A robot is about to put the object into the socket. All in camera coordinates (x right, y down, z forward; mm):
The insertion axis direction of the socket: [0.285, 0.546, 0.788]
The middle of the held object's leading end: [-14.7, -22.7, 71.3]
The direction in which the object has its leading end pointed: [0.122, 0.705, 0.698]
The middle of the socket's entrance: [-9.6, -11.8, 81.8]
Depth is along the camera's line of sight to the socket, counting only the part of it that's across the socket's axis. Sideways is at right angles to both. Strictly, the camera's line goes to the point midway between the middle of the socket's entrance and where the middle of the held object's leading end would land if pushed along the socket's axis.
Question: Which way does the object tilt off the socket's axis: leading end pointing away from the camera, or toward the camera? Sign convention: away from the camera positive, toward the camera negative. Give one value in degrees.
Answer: -6
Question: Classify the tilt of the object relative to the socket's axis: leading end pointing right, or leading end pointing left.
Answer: Left
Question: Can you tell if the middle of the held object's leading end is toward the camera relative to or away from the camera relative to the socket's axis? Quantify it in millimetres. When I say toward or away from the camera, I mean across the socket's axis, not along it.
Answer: 3.0 mm away
